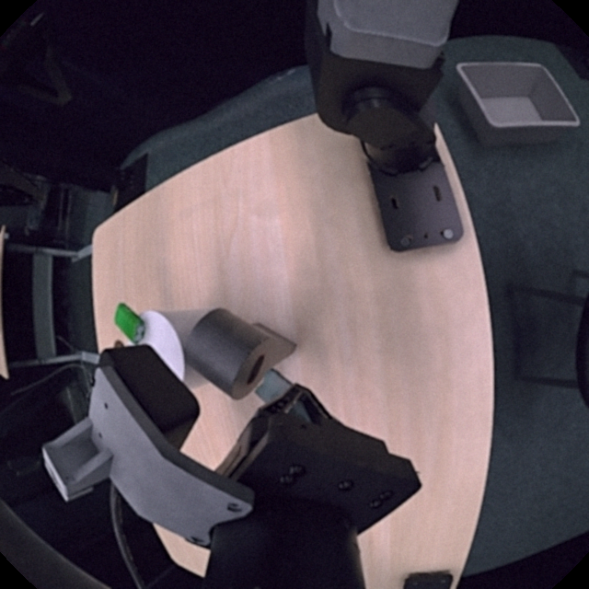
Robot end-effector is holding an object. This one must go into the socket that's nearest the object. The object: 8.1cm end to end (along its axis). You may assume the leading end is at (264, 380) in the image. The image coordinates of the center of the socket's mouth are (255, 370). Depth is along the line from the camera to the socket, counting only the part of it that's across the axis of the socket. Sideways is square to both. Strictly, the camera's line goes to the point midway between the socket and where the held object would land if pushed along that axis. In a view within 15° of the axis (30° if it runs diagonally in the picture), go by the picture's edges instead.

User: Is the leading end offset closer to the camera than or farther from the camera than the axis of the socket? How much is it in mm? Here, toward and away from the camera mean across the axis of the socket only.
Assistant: Can't tell exactly from this view: somewhere between 8.0 mm closer and 2.0 mm farther. I'd look again from closer, or from another side.

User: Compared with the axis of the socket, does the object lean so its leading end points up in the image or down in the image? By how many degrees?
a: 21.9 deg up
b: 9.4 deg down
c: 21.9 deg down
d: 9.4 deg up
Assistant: d

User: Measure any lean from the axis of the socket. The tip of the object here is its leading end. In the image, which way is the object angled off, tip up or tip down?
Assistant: Tip up

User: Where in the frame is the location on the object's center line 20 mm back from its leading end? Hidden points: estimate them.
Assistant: (284, 398)

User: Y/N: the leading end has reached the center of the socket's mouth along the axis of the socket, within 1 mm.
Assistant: No

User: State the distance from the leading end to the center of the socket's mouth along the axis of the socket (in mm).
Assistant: 9.7

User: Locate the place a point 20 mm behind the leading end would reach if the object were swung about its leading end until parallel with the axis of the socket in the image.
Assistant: (287, 394)

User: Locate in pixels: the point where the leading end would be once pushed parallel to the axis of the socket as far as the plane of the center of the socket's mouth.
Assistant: (253, 373)
